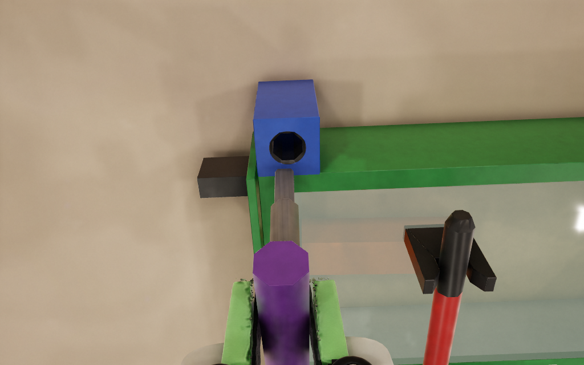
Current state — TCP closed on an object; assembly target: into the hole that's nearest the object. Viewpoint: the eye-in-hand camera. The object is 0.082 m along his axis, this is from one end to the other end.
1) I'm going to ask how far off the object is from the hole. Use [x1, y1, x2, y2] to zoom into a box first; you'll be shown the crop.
[220, 100, 360, 240]
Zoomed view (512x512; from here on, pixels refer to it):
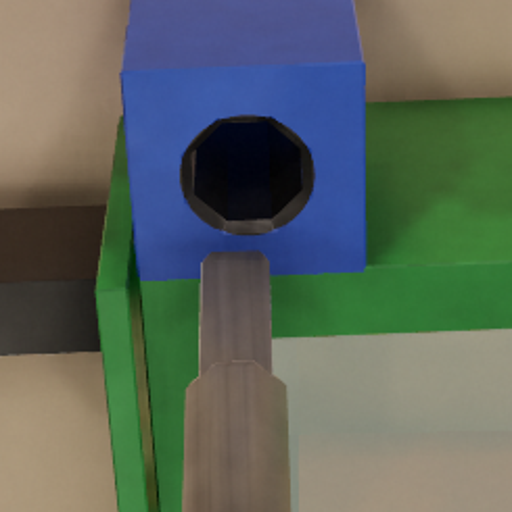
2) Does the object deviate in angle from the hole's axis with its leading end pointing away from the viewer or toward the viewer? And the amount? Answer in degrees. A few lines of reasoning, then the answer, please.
If it were straight, the object would be seen about 30° from end-on
It's seen about 42° from end-on
Its back end leans 42 - 30 = 12° away from the viewer, so its leading end points toward the viewer
Answer: Toward, 12°
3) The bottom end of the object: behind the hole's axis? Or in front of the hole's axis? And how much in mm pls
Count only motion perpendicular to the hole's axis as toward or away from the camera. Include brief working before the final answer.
Leading end at (236, 269), hole at (247, 176)
Gap along the axis ≈ 4.5 mm
Pushed straight in, it lands at (236, 250)
Its miss has a component of 74.1 px away from the viewer
Scale that way ≈ 7.37 px/mm
Offset = 74.1 / 7.37 = 10.1 mm
Answer: Behind, 10.1 mm
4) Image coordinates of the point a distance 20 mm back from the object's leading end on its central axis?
(236, 389)
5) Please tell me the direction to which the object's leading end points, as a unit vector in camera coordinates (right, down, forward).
[-0.02, -0.68, 0.74]
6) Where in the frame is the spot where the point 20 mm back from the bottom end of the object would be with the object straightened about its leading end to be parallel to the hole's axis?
(236, 359)
